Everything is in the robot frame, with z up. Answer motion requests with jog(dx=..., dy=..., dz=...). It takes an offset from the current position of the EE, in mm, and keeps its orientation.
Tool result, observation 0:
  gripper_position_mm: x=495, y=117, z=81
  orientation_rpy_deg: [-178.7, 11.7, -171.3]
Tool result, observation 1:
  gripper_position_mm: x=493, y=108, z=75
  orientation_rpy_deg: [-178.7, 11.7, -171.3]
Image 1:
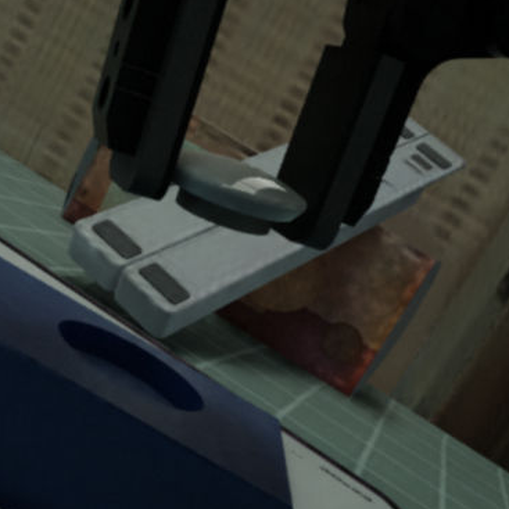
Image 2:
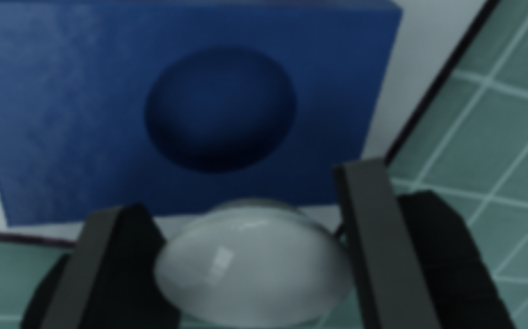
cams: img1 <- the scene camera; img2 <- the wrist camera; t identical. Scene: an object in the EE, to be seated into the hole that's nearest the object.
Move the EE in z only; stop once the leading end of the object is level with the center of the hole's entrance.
jog(dx=0, dy=0, dz=-35)
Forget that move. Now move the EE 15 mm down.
jog(dx=0, dy=0, dz=-15)
